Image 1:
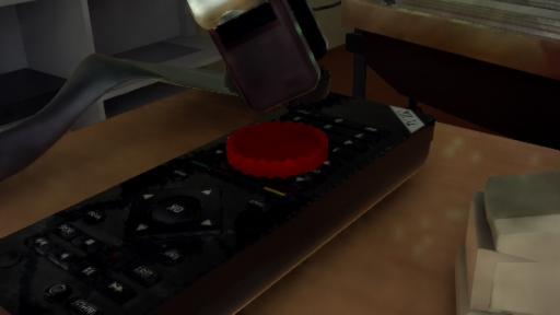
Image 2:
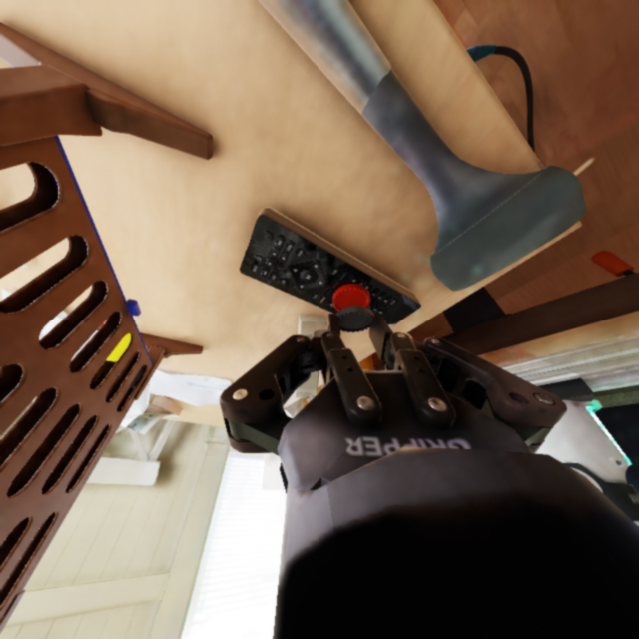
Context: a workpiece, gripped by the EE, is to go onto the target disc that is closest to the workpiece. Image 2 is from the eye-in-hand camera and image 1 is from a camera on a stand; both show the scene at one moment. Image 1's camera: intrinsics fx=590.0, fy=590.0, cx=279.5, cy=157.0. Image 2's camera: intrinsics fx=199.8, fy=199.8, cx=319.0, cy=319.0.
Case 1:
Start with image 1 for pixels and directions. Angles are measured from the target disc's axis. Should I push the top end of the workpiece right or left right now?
Left

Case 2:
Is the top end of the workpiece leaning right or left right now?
Right
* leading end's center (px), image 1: [276, 87]
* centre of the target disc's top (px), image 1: [277, 138]
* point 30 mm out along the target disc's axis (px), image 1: [274, 47]
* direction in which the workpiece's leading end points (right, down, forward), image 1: [-0.10, 0.90, 0.43]
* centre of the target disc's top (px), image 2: [351, 302]
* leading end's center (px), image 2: [353, 316]
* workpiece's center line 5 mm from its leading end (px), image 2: [354, 321]
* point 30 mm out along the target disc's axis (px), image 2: [354, 328]
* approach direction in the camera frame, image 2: [0.02, -0.76, 0.64]
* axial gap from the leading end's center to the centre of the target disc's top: 17 mm
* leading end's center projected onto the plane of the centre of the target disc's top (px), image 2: [352, 302]
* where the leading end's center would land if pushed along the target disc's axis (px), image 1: [277, 138]
